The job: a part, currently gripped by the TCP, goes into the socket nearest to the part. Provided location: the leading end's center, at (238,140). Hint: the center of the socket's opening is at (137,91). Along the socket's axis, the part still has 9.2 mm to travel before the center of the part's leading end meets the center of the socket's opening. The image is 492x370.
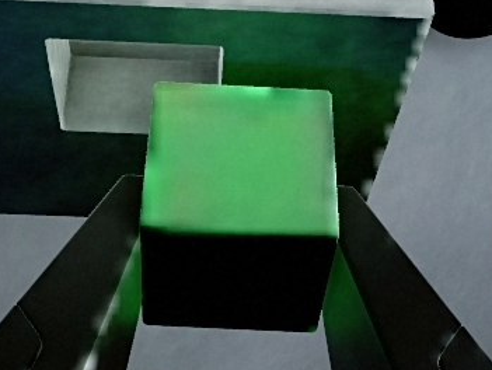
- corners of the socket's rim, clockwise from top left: (44,38), (224,46), (217,136), (61,130)
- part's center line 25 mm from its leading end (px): (234,272)
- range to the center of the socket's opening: 16.7 cm
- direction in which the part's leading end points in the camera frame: [0.02, -0.75, 0.66]
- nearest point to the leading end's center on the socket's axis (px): (133,138)
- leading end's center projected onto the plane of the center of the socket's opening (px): (238,93)

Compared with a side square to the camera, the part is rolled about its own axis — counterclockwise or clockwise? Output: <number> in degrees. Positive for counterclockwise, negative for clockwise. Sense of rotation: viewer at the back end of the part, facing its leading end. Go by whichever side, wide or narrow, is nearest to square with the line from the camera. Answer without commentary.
-2

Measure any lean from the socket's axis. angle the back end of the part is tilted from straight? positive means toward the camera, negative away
+9°

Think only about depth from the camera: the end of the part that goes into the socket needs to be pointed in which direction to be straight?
Toward the camera

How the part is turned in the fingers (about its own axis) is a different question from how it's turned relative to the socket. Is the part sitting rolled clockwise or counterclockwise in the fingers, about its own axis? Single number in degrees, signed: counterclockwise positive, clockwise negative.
0
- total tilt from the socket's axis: 9 degrees
